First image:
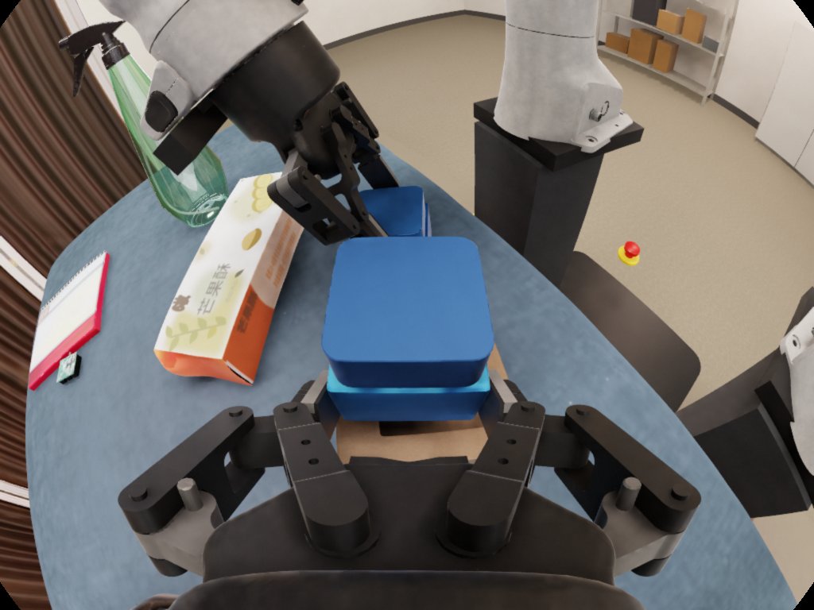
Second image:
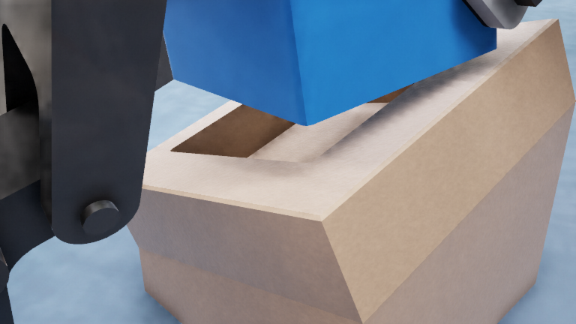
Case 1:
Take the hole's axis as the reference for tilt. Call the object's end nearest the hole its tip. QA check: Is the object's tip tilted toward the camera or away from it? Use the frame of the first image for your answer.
The tip is tilted 11.4° away from the camera.
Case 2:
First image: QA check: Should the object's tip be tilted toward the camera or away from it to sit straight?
The tip should be tilted 11.4° toward the camera.
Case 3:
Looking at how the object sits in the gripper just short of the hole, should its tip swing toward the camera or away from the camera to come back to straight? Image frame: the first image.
Its tip should swing 11.4° toward the camera.
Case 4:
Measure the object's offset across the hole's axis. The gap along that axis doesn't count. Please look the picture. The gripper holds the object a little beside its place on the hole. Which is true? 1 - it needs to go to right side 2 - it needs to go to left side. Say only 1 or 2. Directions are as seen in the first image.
1
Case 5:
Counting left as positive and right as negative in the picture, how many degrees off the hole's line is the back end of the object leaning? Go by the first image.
6.1°
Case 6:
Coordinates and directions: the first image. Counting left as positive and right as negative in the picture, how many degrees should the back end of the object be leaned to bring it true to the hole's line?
-6.1°
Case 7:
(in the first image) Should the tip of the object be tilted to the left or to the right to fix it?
The tip should be tilted to the left.
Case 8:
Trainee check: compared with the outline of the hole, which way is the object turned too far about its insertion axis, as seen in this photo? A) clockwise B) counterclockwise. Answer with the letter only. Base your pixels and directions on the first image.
A
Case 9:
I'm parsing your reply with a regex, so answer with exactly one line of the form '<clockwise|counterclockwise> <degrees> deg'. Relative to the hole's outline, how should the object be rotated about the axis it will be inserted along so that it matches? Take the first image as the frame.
counterclockwise 7.6 deg
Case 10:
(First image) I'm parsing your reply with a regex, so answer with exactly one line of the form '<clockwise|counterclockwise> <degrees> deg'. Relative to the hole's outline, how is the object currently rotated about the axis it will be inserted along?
clockwise 7.6 deg
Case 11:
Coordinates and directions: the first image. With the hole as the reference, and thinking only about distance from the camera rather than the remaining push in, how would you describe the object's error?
Closer to the camera than the target
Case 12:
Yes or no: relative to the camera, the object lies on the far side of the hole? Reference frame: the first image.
No
